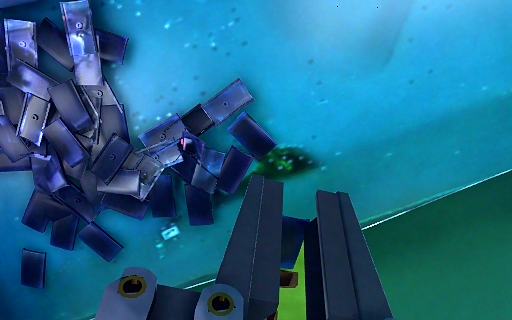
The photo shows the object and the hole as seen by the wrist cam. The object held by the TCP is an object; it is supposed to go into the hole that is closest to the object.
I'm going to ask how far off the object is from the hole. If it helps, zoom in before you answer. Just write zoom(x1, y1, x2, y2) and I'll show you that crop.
zoom(220, 180, 340, 300)
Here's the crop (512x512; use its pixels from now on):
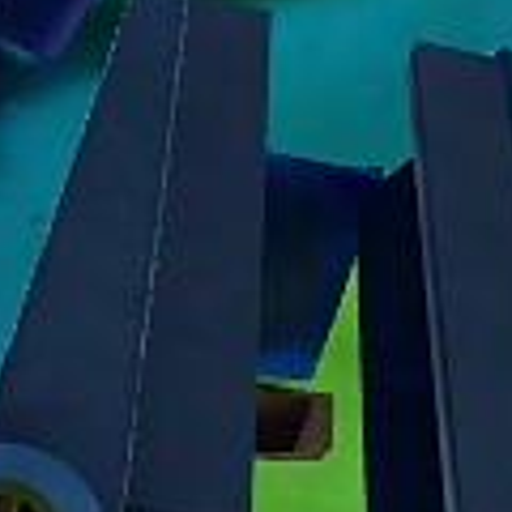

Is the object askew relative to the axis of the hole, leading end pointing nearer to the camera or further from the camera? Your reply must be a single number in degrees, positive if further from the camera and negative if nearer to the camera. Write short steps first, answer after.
Leading end at [238, 364]
20 mm back along its center line: [284, 220]
If it were straight, that would be at [270, 252]
The difference has a component of 37.7 px further from the camera
At about 8.59 px/mm, that's 37.7 / 8.59 = 4.4 mm
Its tail end leans asin(4.4 / 20) = 13° that way, so its leading end points nearer to the camera
Answer: -13

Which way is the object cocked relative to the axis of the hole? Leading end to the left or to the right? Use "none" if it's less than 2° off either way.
none

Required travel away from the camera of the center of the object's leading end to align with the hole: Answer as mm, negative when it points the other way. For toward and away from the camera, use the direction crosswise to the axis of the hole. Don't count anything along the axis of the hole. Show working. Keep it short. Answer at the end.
Leading end at [238, 364], hole at [219, 414]
Gap along the axis ≈ 3.3 mm
Pushed straight in, it lands at [234, 380]
Its miss has a component of 36.4 px further from the camera
Scale that way ≈ 8.68 px/mm
Offset = 36.4 / 8.68 = 4.2 mm
Answer: -4.2

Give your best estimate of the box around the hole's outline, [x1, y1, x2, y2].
[125, 372, 313, 451]

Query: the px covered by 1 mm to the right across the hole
9.9

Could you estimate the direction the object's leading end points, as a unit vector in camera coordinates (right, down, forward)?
[-0.19, 0.84, 0.51]

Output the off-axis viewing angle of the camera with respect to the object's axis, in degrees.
45°
